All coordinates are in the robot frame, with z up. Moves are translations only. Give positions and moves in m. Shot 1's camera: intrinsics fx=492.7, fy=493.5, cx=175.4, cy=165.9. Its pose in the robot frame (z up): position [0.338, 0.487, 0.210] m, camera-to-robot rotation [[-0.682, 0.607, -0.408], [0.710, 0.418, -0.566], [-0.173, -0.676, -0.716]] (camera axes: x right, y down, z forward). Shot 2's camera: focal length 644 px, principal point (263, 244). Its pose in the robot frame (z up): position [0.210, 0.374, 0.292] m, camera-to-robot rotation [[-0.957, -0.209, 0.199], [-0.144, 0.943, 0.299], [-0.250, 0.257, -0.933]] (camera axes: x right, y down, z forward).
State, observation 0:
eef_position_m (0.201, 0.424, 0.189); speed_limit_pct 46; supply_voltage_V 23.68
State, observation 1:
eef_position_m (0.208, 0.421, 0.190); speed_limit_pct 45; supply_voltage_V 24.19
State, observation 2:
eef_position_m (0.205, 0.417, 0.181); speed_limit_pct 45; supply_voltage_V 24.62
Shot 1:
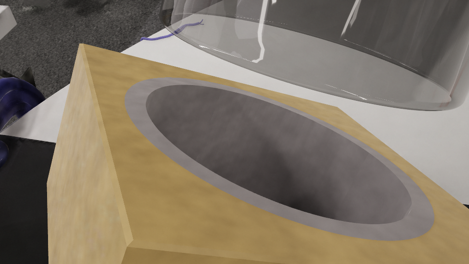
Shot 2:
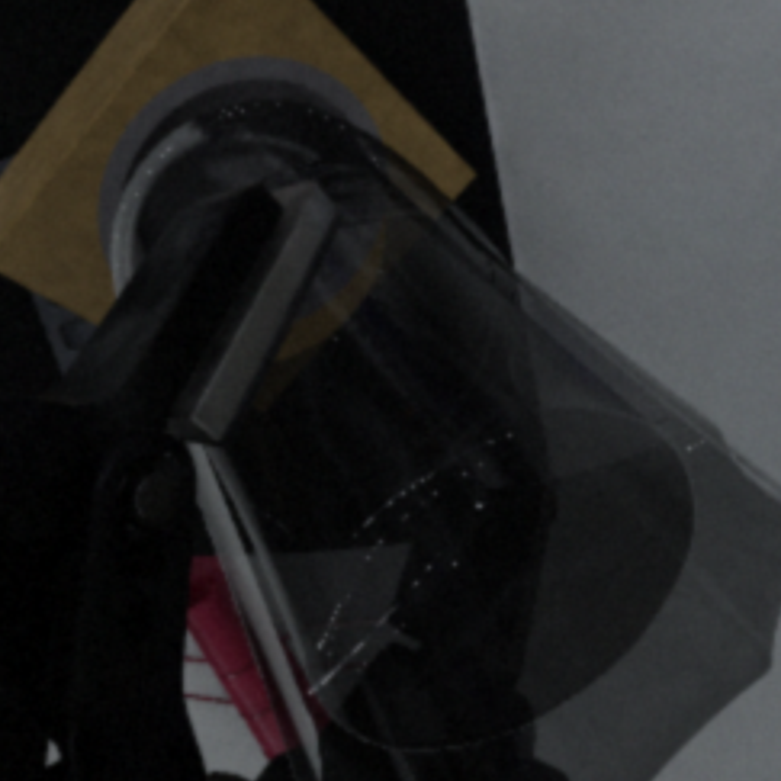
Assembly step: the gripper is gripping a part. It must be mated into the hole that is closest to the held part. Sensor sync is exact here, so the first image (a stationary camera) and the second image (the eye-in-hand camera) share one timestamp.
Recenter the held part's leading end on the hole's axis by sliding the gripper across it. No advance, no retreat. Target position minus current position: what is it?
(-0.005, 0.000, -0.003)
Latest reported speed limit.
45%
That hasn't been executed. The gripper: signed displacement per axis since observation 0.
(0.004, -0.007, -0.008)
